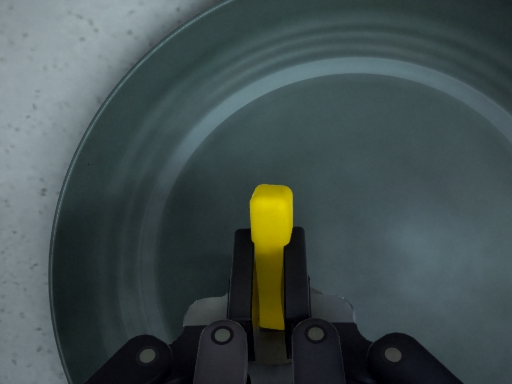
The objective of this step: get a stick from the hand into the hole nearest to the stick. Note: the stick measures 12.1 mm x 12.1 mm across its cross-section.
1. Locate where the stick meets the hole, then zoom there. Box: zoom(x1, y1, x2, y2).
zoom(140, 170, 340, 370)
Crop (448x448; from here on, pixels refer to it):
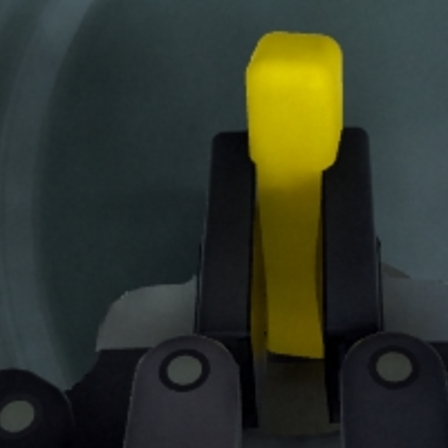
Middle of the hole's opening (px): x=301, y=332
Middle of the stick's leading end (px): x=302, y=335
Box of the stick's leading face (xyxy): [260, 307, 342, 366]
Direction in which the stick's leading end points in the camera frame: [0.04, 0.86, 0.50]
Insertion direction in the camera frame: [0.10, 0.90, 0.42]
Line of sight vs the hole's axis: 50.8°
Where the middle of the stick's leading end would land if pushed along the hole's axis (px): x=303, y=347
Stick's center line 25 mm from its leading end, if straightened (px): x=288, y=202
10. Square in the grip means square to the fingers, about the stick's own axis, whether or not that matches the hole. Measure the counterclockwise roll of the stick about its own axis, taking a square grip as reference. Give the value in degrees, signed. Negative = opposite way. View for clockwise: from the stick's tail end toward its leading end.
-10.0
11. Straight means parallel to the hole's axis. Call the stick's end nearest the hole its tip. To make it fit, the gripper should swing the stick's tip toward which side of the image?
Right
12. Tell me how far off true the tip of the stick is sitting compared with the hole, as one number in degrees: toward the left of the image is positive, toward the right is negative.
3.2°
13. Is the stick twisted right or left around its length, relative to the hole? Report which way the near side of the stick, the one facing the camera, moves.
Left
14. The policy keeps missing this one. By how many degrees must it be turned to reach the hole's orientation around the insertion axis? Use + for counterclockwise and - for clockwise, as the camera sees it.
8.6°
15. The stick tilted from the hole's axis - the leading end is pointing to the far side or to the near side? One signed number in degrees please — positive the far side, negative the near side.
5.3
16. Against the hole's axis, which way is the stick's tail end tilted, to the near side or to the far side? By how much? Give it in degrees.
5.3° to the near side
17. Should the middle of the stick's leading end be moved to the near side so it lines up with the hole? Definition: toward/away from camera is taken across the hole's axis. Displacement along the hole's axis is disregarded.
No
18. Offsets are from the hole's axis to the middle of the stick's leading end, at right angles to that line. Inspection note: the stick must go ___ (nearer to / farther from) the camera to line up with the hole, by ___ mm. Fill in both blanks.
Farther from, 3.7 mm
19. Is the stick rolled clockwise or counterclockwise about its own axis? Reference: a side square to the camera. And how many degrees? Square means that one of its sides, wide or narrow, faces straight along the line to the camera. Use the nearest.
11.2° clockwise
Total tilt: 6.2°
